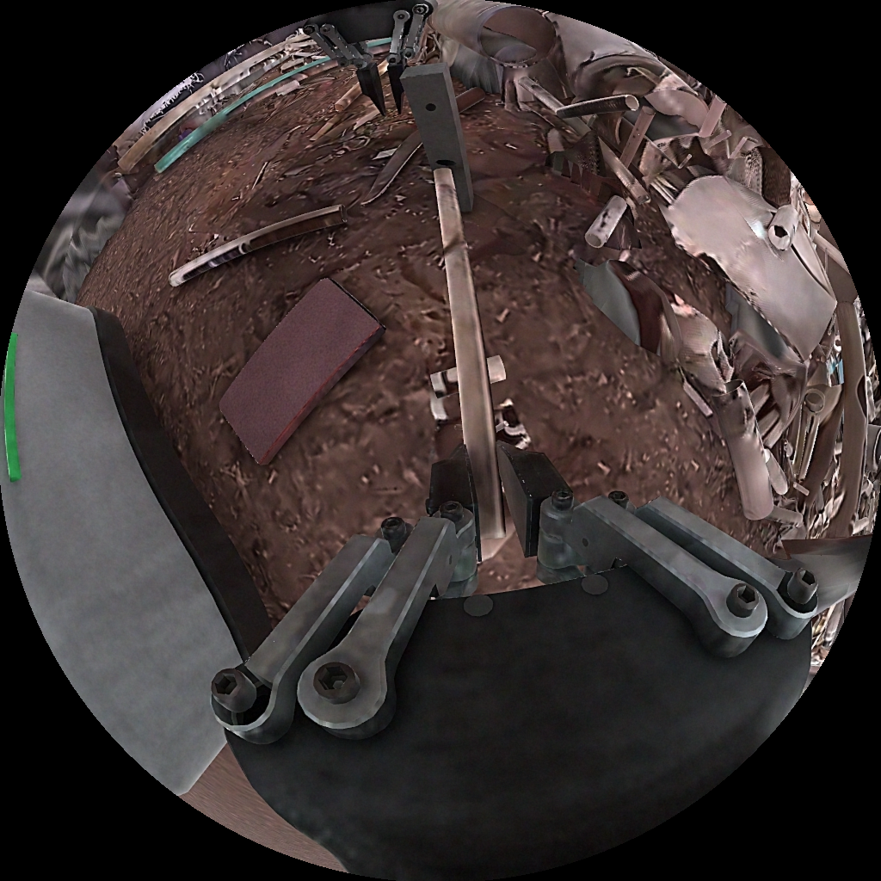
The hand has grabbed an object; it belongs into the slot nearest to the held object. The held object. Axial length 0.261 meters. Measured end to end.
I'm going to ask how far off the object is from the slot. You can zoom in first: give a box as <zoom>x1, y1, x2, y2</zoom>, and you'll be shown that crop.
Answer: <zoom>400, 130, 500, 230</zoom>
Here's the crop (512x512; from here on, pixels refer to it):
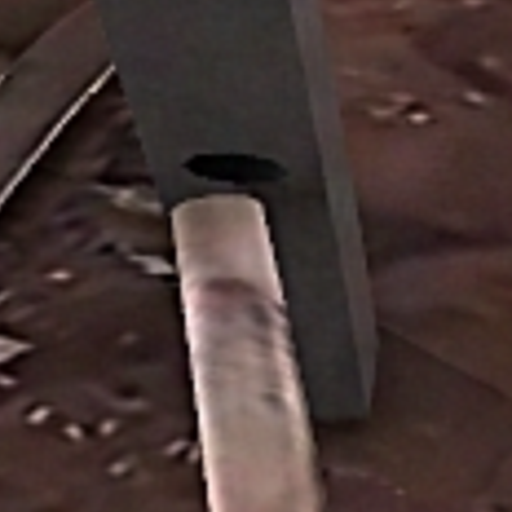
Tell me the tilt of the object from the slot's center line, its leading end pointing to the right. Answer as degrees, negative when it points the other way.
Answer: -9.0
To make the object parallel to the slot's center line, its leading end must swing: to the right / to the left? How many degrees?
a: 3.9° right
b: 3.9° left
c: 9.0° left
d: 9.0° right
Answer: d
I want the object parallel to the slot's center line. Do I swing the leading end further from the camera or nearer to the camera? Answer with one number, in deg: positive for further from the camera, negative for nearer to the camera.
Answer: -15.6
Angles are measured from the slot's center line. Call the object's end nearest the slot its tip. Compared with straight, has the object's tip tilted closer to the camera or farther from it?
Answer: Farther from the camera.
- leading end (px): [215, 206]
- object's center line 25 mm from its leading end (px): [228, 274]
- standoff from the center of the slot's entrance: 11 mm
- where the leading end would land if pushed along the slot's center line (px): [224, 167]
